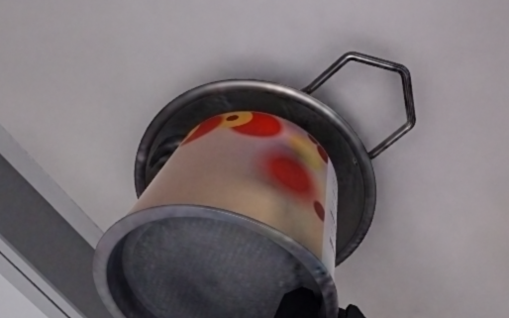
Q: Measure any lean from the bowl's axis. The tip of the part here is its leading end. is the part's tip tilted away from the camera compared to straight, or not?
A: no
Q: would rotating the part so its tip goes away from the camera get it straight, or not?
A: yes
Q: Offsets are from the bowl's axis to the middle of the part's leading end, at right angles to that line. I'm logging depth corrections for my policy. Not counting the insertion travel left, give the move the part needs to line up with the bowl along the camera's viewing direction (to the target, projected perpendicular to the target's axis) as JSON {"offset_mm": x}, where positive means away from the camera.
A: {"offset_mm": 9.1}
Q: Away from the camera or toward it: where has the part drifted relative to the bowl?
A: Toward it
